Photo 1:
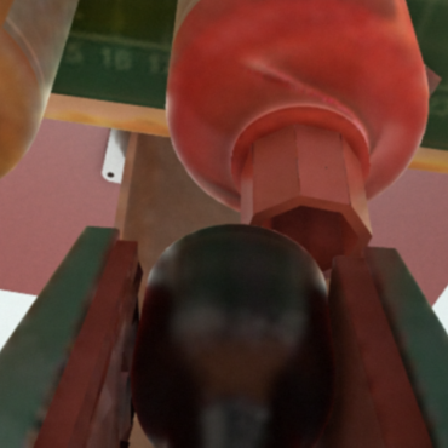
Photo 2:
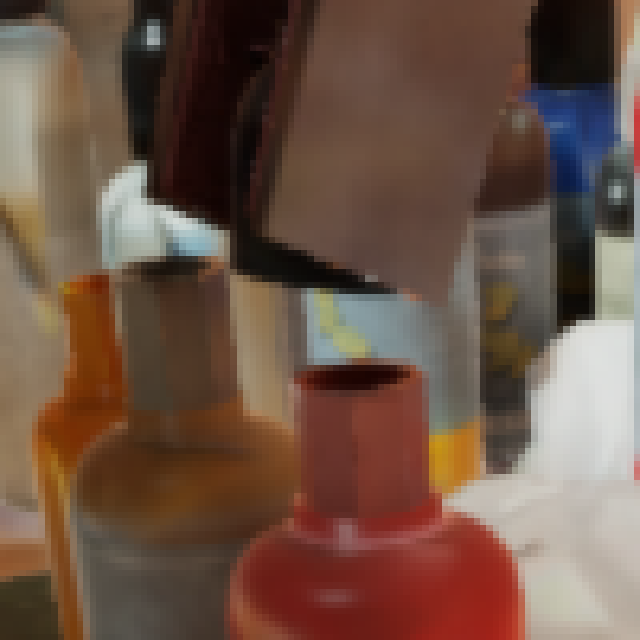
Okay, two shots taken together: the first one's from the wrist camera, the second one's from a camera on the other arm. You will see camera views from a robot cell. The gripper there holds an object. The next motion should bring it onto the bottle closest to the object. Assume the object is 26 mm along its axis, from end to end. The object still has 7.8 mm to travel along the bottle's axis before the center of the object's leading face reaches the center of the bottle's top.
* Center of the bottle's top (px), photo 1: [306, 242]
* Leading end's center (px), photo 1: [236, 296]
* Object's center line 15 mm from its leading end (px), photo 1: [233, 403]
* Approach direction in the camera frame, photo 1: [0.01, -0.68, 0.73]
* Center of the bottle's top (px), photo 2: [358, 377]
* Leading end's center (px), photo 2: [315, 282]
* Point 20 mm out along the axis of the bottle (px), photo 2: [341, 157]
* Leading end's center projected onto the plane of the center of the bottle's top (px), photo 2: [321, 363]
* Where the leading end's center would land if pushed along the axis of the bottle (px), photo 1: [236, 242]

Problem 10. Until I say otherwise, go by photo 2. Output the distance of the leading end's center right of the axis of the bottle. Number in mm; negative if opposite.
-3.9

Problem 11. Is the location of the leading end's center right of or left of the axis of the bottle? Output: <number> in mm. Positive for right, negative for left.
-3.9

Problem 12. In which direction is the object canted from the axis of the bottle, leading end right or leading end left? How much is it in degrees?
Left, 10°

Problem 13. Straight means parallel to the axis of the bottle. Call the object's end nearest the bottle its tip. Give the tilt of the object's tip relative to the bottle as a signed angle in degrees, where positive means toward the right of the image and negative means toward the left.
-10°

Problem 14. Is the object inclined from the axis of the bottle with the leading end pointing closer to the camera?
Yes

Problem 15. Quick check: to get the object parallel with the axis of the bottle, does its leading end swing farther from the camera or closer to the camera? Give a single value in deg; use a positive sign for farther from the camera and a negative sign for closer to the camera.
7

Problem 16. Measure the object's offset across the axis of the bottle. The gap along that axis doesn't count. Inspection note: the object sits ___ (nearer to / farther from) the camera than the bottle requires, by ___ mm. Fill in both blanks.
Farther from, 6.8 mm
